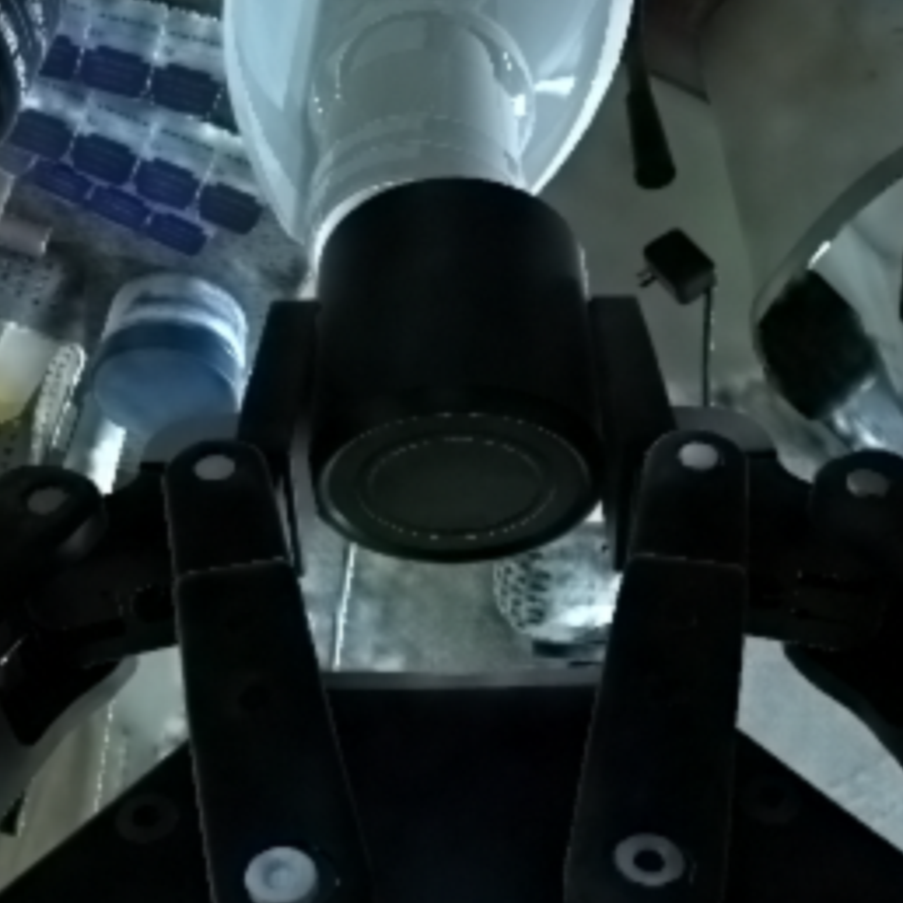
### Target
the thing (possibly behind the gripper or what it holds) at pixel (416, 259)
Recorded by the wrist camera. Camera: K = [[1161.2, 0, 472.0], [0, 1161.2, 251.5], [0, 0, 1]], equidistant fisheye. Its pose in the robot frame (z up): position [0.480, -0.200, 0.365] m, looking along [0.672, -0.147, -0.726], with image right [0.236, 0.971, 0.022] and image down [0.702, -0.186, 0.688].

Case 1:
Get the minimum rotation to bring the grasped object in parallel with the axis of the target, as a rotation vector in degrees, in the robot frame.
[0, -2, 0]
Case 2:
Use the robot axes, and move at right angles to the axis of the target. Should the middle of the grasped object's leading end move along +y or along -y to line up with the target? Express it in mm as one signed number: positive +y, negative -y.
-4.9
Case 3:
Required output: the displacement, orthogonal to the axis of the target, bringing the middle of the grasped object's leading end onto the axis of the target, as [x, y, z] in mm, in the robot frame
[-2.8, -4.9, 0.0]
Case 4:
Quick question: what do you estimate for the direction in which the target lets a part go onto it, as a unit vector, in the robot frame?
[0.00, 0.00, -1.00]
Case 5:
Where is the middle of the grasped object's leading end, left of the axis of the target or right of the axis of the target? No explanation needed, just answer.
right
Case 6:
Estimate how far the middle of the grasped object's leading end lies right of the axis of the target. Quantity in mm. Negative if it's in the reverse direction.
5.5
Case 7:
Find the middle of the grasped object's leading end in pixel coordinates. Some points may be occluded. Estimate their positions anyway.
(451, 273)
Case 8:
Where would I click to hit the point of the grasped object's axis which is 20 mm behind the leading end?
(453, 373)
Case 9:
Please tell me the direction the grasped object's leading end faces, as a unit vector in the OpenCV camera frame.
[-0.02, -0.71, 0.71]
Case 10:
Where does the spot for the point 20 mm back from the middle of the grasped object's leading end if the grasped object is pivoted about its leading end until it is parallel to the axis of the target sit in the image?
(452, 371)
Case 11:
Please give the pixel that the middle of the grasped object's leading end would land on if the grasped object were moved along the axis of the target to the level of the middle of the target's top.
(451, 266)
